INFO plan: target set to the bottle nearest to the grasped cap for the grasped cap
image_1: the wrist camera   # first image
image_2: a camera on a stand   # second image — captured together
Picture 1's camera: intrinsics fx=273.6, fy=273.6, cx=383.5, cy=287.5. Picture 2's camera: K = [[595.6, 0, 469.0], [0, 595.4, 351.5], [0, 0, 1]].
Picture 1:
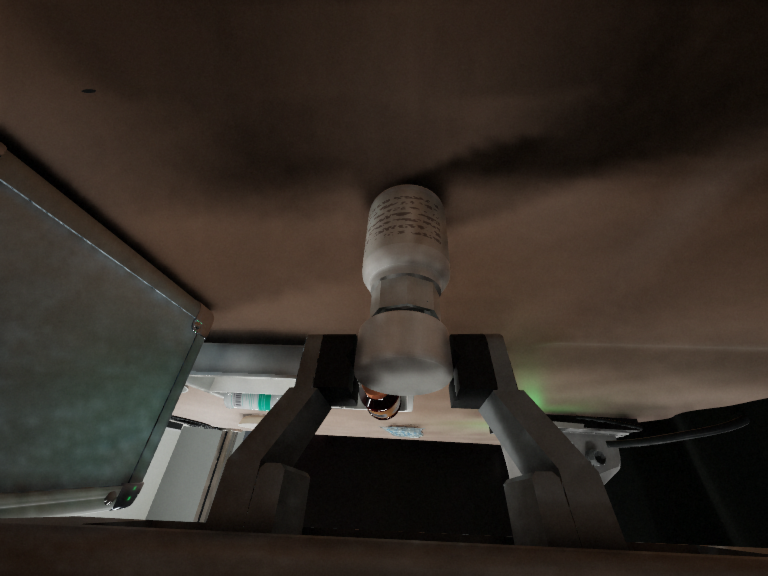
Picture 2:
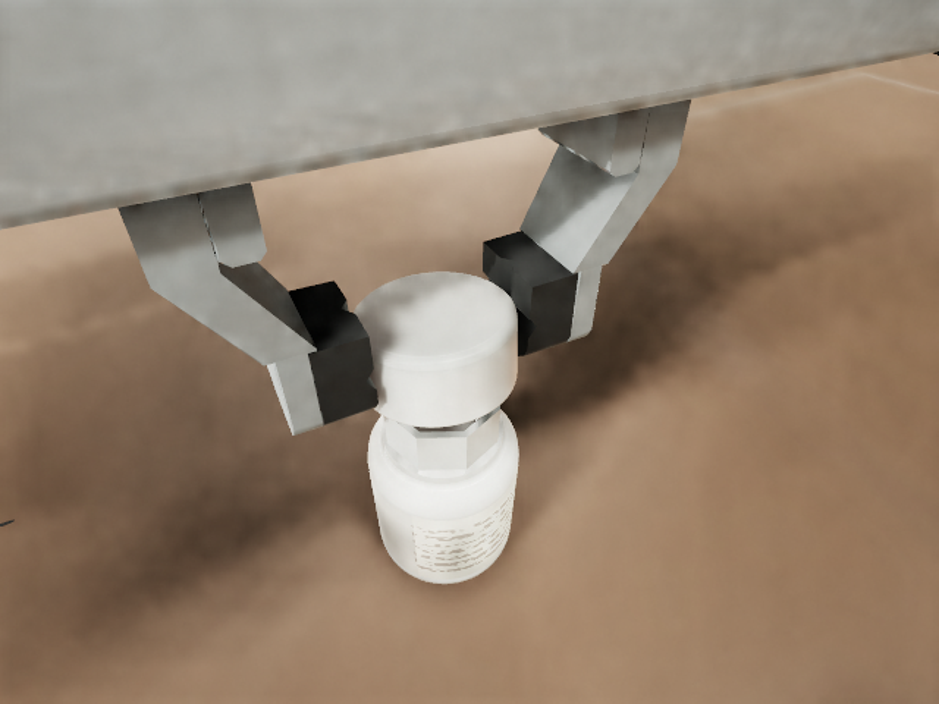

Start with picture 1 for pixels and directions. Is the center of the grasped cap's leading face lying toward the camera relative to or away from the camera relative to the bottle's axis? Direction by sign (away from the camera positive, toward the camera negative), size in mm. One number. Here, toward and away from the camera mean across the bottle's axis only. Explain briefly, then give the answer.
Picture 1: leading end at [403, 336], bottle at [405, 321]
Picture 2: leading end at [439, 373], bottle at [441, 391]
Let g be the gap along the axis, d the offset away from picture 1's camera, and s the offset to the right in picture 1
s ≈ -0.5 mm
In picture 1 it looks 5.1 mm out along the axis: 0.9 g + 0.44 d = 5.1
In picture 2 it looks 3.3 mm out along the axis: 0.65 g - 0.69 d + 0.3 s = 3.3
Solving: g = 5.6 mm, d = 0.2 mm
Answer: 0.2
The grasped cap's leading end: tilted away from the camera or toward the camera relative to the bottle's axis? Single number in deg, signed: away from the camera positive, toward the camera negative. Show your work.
If it were straight, the grasped cap would be seen about 67° from end-on
It's seen about 58° from end-on
Its tail end leans 67 - 58 = 9° toward the camera, so its leading end points away from the camera
Answer: 9
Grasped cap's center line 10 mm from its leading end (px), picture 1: [402, 364]
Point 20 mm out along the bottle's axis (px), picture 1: [404, 381]
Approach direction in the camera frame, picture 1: [0.06, -0.84, 0.54]
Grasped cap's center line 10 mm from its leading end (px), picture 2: [434, 330]
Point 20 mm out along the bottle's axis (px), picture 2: [439, 315]
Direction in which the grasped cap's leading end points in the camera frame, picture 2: [0.05, 0.80, 0.60]
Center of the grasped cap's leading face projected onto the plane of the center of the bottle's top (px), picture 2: [439, 393]
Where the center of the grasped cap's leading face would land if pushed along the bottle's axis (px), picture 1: [403, 321]
